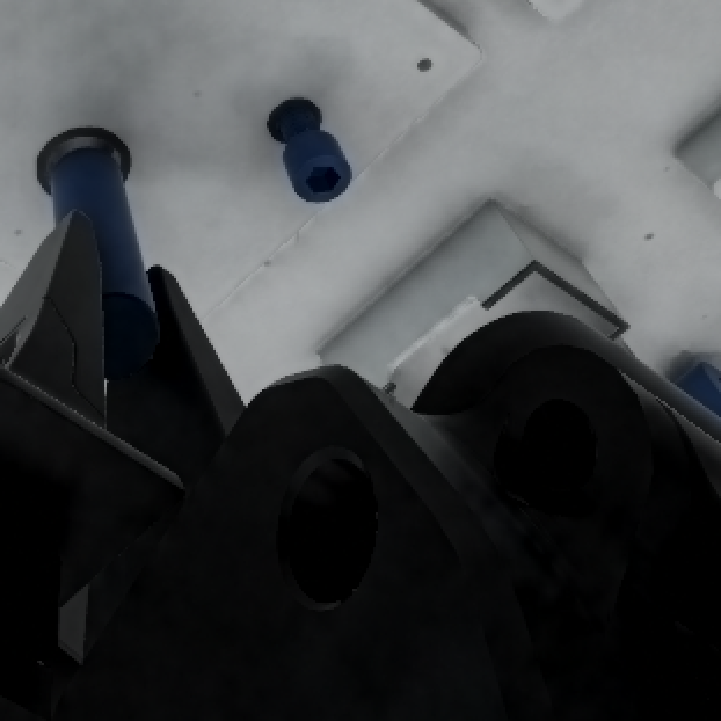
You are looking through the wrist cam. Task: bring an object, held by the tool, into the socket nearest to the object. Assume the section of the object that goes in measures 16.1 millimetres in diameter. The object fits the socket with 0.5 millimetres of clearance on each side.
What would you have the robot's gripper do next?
Swing the object's tail end 13° to the far side, pivoting on its leading end. Then slide it straight in.
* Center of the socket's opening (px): (83, 166)
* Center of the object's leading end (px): (86, 179)
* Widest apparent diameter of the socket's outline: 75 px
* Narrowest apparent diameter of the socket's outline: 59 px
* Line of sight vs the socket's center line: 42°
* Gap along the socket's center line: 0.0040 m
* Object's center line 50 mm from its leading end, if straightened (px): (111, 394)
